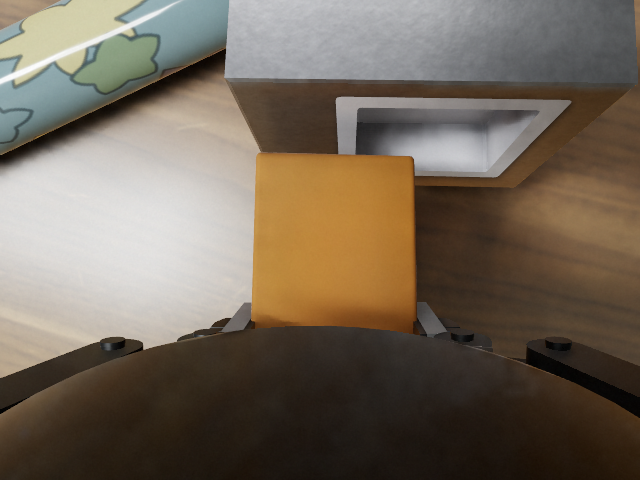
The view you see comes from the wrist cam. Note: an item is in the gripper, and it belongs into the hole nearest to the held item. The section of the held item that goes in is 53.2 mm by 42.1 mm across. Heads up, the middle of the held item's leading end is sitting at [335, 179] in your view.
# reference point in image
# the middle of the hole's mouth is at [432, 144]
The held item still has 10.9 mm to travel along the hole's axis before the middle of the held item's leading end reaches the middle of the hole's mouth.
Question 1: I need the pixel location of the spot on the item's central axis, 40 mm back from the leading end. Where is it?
[331, 310]
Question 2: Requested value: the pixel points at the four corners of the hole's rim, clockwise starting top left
[357, 107], [541, 110], [486, 172], [354, 169]
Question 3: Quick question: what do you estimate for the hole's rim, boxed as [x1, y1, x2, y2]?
[354, 107, 541, 172]
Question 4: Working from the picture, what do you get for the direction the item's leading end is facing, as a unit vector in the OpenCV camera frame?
[0.04, -0.99, 0.16]
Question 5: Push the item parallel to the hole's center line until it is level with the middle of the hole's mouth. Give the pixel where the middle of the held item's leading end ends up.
[336, 144]
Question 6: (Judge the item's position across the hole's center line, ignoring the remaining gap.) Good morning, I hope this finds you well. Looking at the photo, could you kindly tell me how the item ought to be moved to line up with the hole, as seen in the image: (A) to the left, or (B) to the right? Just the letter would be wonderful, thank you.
B
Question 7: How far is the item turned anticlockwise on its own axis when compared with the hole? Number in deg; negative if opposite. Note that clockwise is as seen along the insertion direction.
-1
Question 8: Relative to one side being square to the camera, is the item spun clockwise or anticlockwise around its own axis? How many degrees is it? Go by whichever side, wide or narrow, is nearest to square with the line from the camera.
Anticlockwise, 1°
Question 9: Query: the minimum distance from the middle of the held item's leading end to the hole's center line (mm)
29.0 mm
